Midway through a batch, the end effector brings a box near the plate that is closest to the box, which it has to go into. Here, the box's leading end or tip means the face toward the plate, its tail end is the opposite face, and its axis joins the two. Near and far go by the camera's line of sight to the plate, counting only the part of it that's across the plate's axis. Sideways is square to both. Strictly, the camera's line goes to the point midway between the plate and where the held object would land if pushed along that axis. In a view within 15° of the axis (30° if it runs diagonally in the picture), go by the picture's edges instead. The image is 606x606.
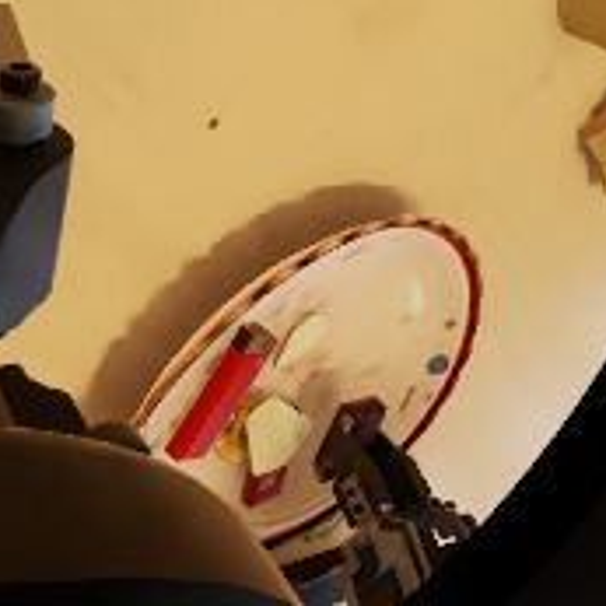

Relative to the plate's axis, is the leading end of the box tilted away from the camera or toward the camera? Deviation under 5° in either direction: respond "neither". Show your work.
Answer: If it were straight, the box would be seen about 59° from end-on
It's seen about 59° from end-on
Its tail end leans 59 - 59 = 0°
So: neither
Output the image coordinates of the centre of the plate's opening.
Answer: (311, 414)
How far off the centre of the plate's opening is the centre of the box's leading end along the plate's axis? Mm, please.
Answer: 4.9 mm
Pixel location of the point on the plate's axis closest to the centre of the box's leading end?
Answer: (316, 419)
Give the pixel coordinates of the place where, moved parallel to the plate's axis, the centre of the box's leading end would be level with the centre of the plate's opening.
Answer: (339, 426)
